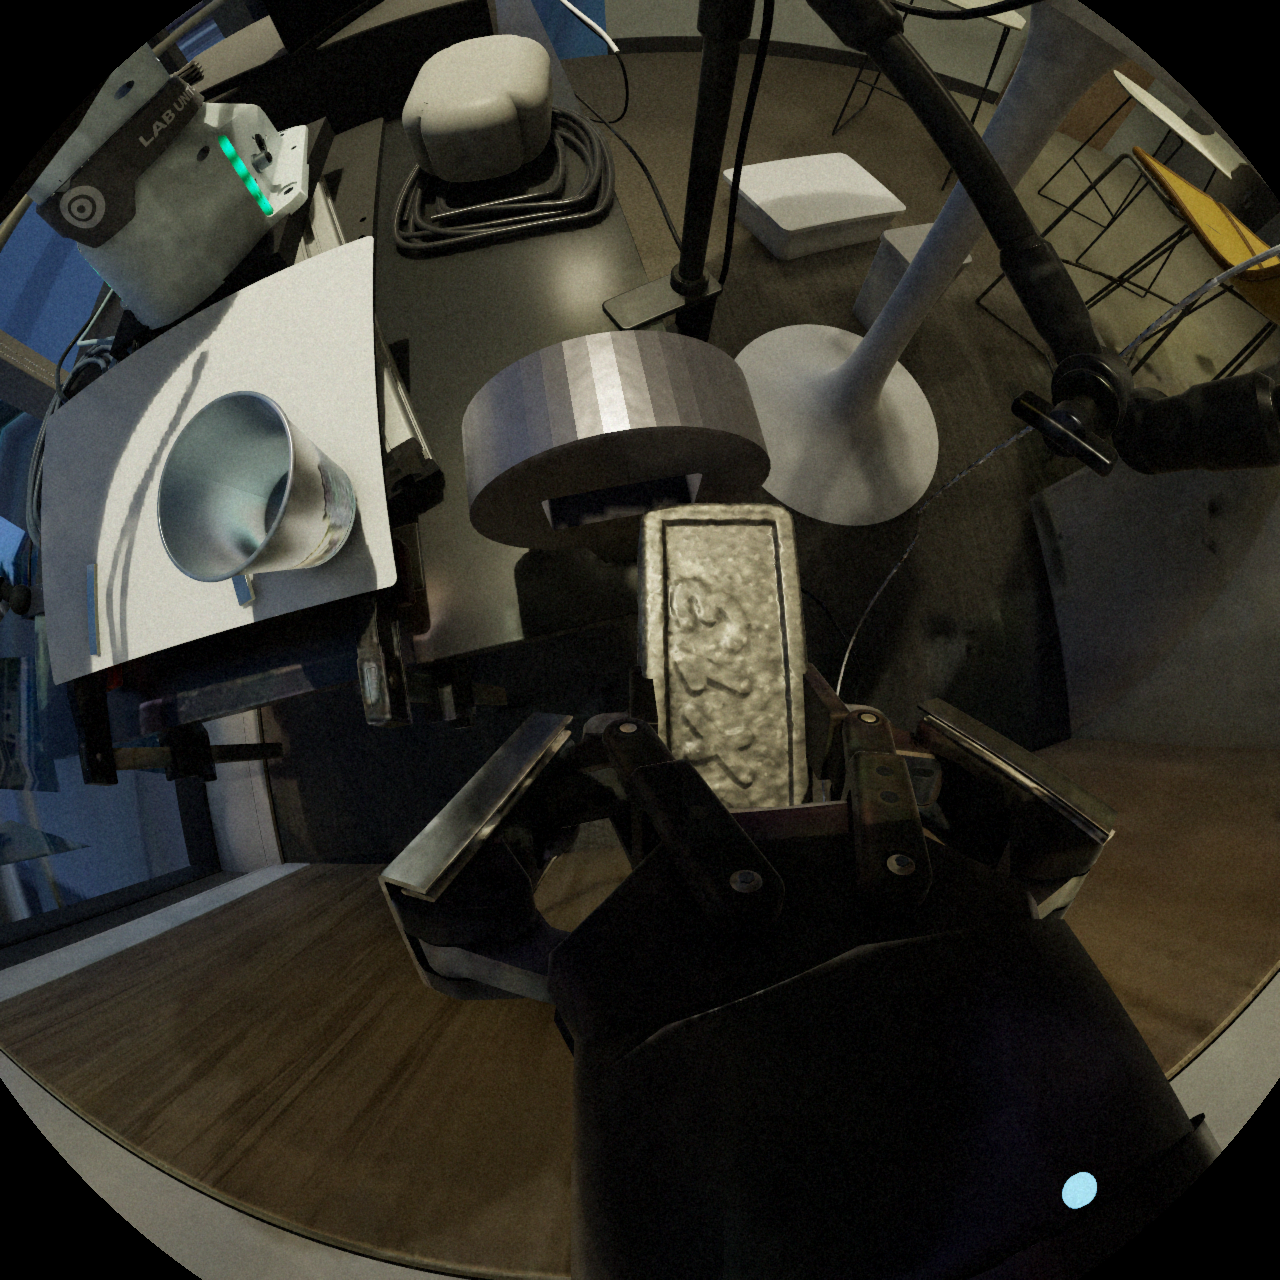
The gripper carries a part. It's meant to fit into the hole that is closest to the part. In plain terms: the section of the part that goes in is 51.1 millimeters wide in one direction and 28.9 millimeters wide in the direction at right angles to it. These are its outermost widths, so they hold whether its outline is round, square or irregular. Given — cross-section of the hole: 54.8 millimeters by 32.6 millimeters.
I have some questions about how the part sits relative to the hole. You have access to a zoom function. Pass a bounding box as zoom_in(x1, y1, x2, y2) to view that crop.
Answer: zoom_in(490, 330, 1100, 940)
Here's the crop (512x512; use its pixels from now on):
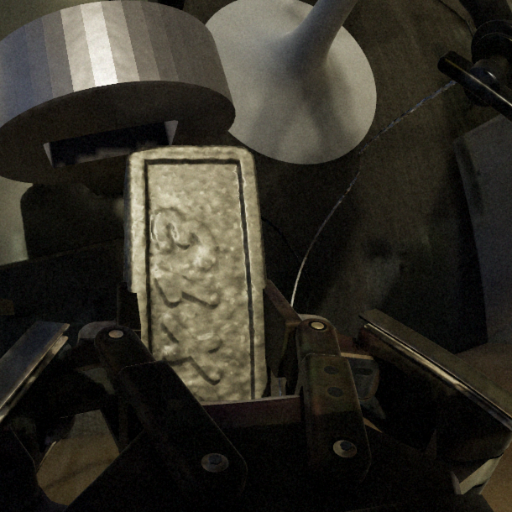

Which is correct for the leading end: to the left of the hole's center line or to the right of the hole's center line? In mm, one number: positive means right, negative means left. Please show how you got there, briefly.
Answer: Leading end at (186, 156), hole at (111, 144)
Gap along the axis ≈ 11.9 mm
Pushed straight in, it lands at (180, 130)
Its miss has a component of 70.6 px right
Scale that way ≈ 2.39 px/mm
Offset = 70.6 / 2.39 = 29.5 mm
Answer: 29.5

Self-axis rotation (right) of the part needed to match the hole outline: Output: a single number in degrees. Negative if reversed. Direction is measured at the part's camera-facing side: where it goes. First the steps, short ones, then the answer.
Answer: Across its leading end, its midline runs from (132, 156) to (237, 157)
Matched to the hole, that would run from (132, 157) to (238, 157)
So it's rolled about 1° right
Answer: -1

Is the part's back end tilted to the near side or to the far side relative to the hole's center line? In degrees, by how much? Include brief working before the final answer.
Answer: If it were straight, the part would be seen about 73° from end-on
It's seen about 66° from end-on
Its back end leans 73 - 66 = 7° to the near side, so its leading end points to the far side
Answer: Near side, 7 degrees

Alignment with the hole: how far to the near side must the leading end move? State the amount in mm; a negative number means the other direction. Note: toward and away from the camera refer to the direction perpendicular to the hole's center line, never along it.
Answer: -0.2

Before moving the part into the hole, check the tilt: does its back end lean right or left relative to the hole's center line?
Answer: Left

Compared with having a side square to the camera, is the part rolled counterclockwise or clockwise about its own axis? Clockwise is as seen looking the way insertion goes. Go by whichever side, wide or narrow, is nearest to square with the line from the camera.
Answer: Clockwise
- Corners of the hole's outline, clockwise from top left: (40, 143), (179, 119), (170, 147), (52, 168)
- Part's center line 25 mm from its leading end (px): (189, 214)
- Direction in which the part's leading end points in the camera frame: [-0.02, -0.98, 0.18]
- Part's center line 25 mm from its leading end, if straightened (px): (199, 215)
